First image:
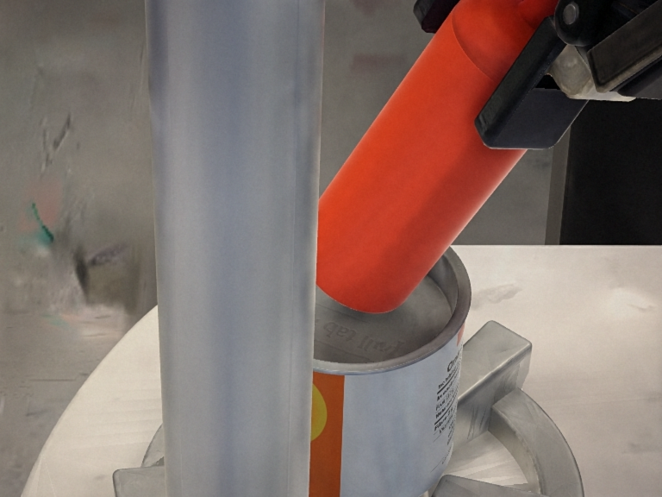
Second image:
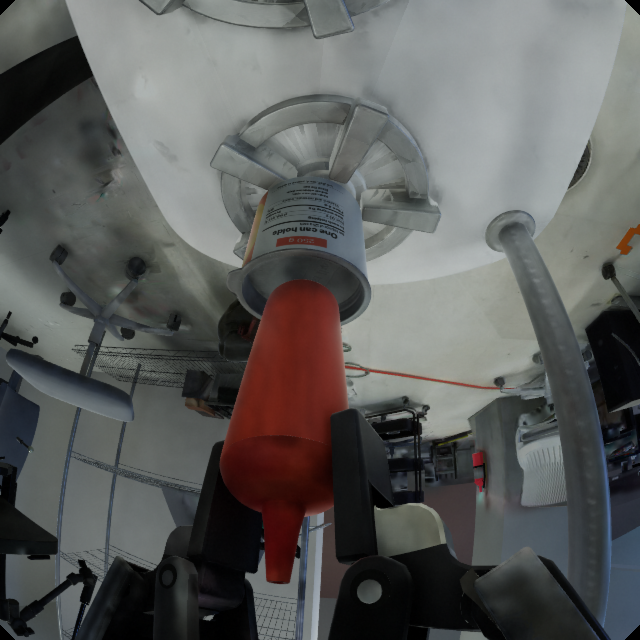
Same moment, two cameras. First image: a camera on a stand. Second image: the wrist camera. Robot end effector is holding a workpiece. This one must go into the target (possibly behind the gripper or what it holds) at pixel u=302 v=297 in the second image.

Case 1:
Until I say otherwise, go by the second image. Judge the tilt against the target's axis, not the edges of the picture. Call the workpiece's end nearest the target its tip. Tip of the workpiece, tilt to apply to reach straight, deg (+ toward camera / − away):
27.3°
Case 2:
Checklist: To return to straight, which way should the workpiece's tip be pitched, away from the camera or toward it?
The tip should be pitched 27.3° toward the camera.
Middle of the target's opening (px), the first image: (349, 287)
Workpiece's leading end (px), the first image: (351, 265)
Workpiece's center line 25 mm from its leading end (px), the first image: (396, 204)
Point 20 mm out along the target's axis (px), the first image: (350, 230)
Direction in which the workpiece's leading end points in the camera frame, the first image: [-0.46, 0.63, 0.63]
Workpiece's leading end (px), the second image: (302, 311)
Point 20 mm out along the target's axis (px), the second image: (299, 333)
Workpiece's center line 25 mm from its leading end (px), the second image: (298, 342)
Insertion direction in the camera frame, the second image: [0.05, -0.86, 0.51]
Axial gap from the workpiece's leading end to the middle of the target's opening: 8 mm
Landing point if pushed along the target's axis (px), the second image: (303, 296)
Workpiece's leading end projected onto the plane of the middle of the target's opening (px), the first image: (350, 288)
